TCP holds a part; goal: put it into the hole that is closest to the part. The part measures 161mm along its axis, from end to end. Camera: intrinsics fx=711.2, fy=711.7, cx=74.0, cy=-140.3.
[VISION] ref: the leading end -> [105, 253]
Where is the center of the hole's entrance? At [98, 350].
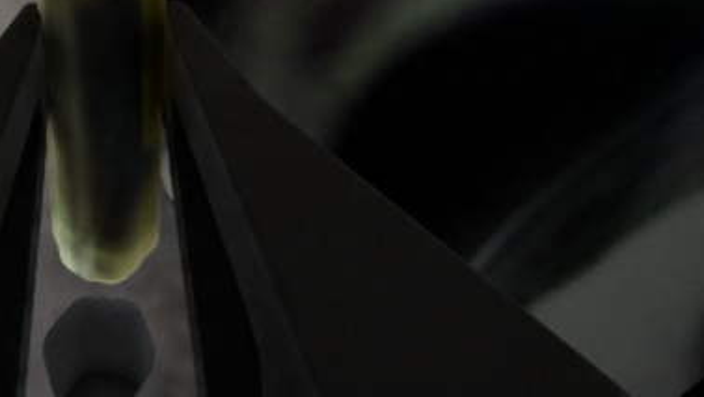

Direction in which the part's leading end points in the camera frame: [0.04, 0.90, 0.43]
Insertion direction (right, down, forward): [0.04, 0.87, 0.49]
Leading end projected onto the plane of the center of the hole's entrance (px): [109, 342]
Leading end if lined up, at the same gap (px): [94, 261]
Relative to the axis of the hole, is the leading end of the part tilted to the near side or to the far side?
Near side
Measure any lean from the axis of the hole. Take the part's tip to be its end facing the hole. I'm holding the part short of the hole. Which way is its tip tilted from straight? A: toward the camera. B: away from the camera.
A
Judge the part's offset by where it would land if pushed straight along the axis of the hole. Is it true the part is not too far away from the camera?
No
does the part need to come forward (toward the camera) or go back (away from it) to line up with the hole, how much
forward, 1.5 mm
